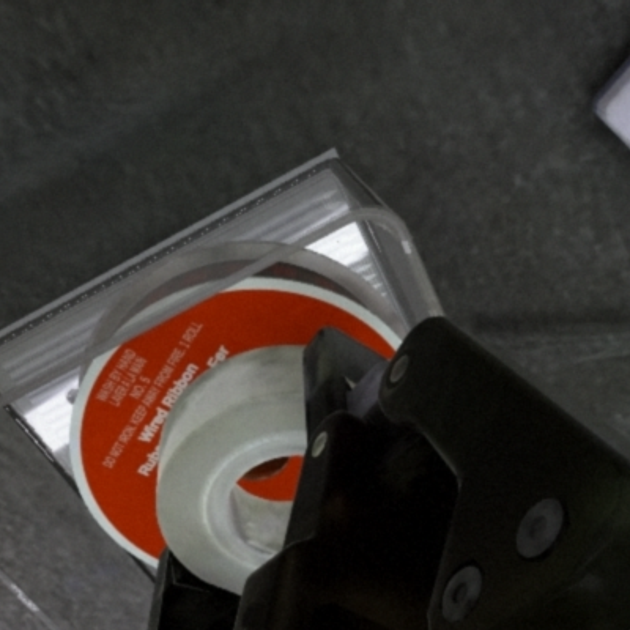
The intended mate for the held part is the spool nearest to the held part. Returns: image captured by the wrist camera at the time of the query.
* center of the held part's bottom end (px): x=293, y=455
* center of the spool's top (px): x=256, y=451
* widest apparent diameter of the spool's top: 365 px
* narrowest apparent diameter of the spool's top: 306 px
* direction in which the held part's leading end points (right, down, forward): [-0.10, -0.63, 0.77]
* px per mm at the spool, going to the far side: 3.0
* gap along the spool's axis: 0.0457 m
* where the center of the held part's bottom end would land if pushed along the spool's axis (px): x=275, y=356
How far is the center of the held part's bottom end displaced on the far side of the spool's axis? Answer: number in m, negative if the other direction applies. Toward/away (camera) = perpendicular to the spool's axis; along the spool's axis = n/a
-0.0281
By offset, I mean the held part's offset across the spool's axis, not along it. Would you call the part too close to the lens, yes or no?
Yes
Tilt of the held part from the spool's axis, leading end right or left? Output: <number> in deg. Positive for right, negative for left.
1
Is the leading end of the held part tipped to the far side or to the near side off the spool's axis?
near side
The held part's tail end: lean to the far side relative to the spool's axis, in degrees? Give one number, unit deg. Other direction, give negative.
2
